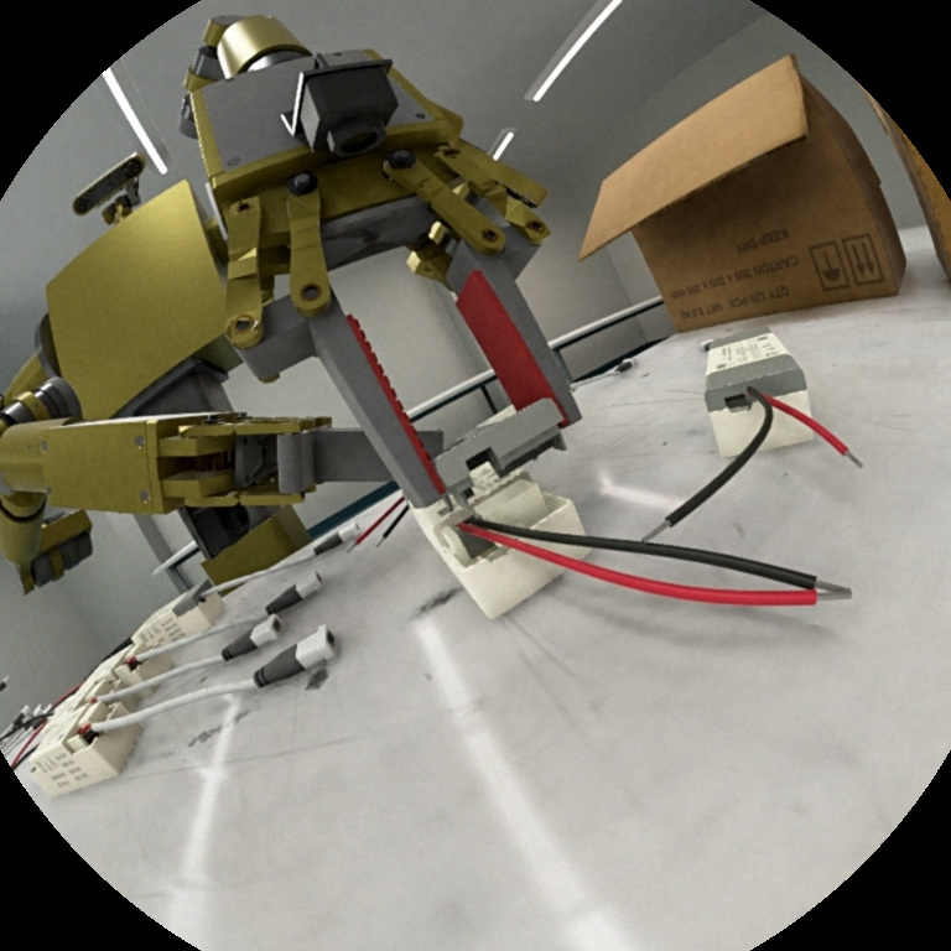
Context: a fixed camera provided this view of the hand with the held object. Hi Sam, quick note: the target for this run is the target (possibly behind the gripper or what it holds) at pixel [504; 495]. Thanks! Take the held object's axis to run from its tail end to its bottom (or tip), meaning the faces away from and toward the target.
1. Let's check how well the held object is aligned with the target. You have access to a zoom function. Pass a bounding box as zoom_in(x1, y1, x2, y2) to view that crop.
zoom_in(430, 410, 610, 590)
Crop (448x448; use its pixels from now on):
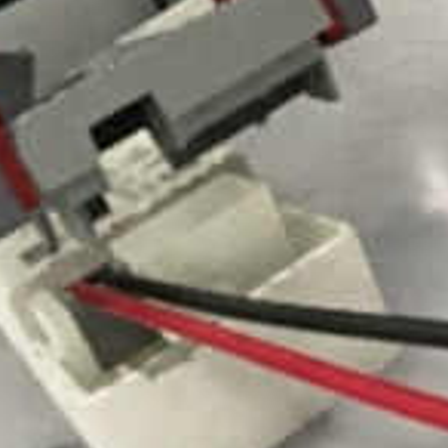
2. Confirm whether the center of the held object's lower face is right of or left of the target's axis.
Right
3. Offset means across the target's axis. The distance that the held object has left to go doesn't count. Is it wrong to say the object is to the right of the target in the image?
No
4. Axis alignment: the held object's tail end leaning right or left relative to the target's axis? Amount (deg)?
Left, 3°
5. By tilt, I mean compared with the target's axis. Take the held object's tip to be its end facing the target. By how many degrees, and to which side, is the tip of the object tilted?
3° to the right
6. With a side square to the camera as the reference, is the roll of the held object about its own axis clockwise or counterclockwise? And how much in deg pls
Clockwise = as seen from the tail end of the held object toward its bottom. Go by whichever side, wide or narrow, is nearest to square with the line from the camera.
Counterclockwise, 21°
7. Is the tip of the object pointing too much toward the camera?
Yes
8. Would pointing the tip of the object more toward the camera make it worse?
Yes
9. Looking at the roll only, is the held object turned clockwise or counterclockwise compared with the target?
Counterclockwise
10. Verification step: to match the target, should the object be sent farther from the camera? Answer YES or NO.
YES
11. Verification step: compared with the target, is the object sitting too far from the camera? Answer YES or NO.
NO
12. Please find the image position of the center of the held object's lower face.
(193, 182)
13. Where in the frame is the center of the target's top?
(186, 214)
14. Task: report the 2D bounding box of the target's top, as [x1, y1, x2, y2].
[107, 171, 269, 264]
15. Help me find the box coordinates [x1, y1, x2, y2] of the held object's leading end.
[51, 102, 344, 259]
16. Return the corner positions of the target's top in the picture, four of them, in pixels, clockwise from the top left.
(107, 244), (227, 171), (269, 182), (139, 264)
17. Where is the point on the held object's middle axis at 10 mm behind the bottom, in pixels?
(153, 111)
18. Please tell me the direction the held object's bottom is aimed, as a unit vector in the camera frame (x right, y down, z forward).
[0.49, 0.87, 0.07]
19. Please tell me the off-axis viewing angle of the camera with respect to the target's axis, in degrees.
71°
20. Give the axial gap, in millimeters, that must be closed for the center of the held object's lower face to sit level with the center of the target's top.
6.3 mm
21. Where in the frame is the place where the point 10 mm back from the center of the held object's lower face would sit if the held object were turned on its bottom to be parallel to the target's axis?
(158, 110)
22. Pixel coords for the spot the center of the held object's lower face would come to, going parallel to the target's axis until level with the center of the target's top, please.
(214, 226)
